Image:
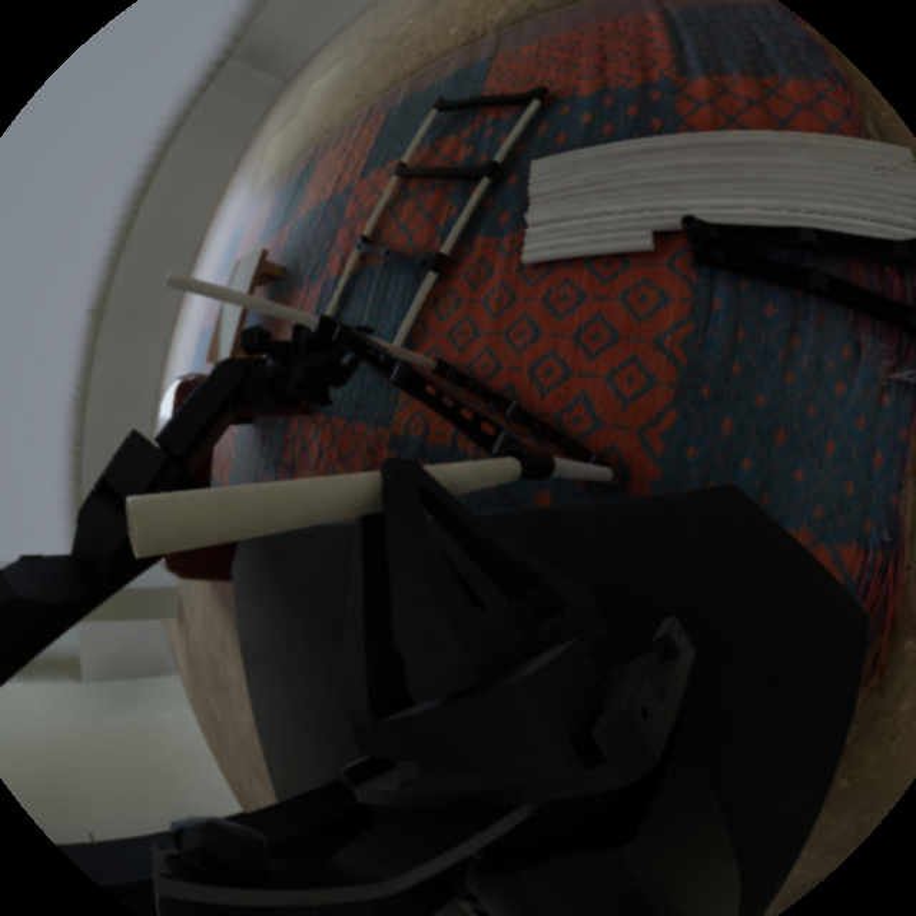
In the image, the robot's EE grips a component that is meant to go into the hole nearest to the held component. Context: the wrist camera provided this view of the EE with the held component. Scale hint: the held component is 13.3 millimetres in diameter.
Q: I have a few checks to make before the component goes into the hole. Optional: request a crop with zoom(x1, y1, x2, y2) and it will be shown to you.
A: zoom(440, 410, 590, 560)
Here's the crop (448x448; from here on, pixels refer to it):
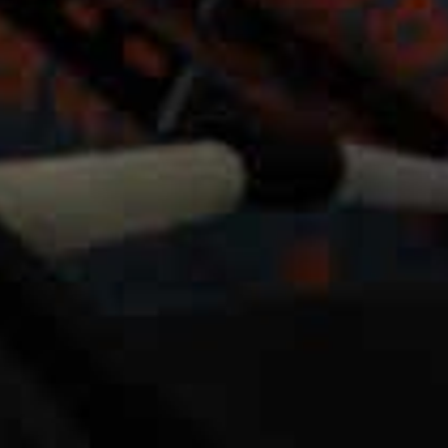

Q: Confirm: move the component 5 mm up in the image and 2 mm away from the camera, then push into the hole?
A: No. Swing the component's tail end 7° up in the image and 6° away from the camera, pivoting on its leading end. Then make that move, and slide it straight in.

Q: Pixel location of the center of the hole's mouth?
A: (221, 154)

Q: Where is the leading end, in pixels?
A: (212, 179)

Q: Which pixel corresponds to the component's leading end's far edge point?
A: (179, 175)

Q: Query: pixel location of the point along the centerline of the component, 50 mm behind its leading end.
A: (60, 204)

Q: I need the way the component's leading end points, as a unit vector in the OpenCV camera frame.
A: [0.55, -0.05, 0.83]

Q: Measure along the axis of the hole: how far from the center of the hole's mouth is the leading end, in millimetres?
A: 6 mm

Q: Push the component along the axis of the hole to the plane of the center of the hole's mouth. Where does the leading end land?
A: (229, 181)

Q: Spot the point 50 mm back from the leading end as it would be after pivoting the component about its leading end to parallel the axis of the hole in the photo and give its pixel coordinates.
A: (34, 158)

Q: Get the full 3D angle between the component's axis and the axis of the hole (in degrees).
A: 9°
